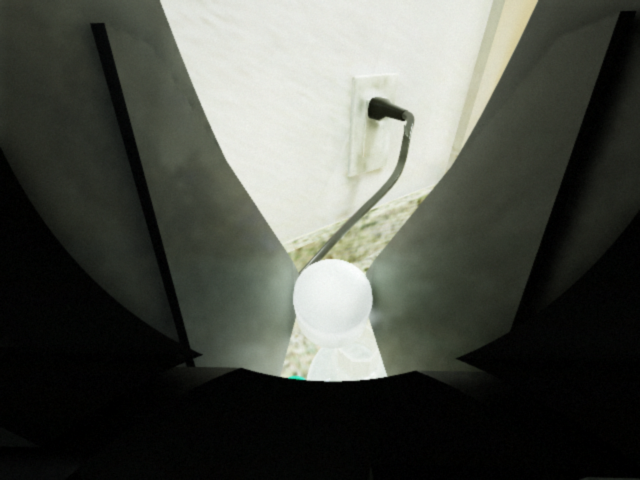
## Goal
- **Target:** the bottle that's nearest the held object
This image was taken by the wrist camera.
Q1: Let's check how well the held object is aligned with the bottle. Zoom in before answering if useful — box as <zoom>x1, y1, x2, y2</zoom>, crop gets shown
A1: <zoom>220, 270, 430, 480</zoom>
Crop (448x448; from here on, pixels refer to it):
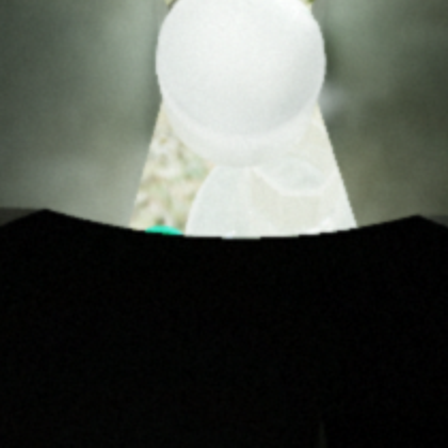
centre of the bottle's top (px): (295, 152)
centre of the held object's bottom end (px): (238, 88)
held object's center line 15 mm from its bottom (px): (239, 56)
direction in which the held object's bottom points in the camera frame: [0.02, 0.59, 0.81]
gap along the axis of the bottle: 37.4 mm
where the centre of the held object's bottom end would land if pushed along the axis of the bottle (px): (237, 192)
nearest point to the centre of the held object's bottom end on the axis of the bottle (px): (308, 48)

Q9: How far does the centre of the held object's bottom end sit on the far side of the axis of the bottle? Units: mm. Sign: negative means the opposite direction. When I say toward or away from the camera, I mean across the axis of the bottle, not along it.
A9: -12.1

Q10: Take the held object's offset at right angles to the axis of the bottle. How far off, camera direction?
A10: 12.1 mm too close to the camera.

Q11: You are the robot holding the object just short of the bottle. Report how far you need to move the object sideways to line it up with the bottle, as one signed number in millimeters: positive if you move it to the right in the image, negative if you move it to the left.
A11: +13.1 mm

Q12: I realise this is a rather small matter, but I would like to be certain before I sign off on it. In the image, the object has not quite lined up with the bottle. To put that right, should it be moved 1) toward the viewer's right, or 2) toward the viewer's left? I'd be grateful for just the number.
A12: 1

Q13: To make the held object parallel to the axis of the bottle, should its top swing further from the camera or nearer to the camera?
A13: further

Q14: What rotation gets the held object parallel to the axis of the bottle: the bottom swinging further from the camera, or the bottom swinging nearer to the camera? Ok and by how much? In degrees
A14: nearer, 18°

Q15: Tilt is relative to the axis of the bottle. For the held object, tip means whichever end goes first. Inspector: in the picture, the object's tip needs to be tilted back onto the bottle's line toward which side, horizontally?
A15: Right

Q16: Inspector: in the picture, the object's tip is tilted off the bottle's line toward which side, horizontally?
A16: Left
